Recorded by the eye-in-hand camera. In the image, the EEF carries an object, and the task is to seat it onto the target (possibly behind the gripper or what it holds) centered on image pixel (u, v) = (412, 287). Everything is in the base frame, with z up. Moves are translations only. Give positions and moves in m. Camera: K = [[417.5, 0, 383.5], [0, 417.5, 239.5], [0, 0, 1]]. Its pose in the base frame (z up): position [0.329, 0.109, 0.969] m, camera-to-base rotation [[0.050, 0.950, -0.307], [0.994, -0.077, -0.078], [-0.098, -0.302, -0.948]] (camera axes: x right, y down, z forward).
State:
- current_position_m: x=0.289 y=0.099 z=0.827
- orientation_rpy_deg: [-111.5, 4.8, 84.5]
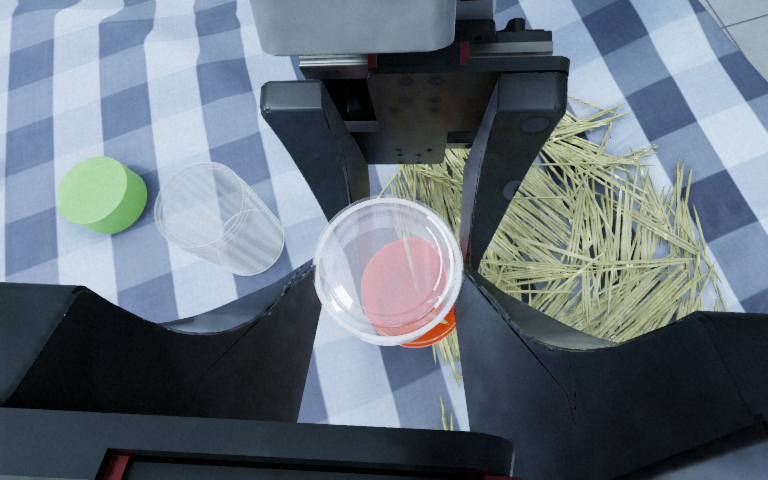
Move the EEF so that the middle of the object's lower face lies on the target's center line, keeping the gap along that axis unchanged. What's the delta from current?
x=0.000 y=0.009 z=0.000
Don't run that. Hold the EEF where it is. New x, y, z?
x=0.289 y=0.099 z=0.827
